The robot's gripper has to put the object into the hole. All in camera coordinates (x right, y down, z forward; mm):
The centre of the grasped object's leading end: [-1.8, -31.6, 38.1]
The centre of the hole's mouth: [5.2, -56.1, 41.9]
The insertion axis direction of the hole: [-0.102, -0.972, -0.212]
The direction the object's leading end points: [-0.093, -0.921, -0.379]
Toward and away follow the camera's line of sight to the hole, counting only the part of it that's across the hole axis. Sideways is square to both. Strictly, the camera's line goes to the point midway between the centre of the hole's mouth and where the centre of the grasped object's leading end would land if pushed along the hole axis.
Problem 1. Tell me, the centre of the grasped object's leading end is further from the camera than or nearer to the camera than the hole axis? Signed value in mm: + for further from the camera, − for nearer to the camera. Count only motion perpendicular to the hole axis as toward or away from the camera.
-10

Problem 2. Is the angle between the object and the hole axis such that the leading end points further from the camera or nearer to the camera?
Nearer

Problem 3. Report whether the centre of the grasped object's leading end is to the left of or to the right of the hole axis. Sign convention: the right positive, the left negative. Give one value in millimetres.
-8

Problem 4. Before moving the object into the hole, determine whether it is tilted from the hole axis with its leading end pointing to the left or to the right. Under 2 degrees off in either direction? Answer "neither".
neither
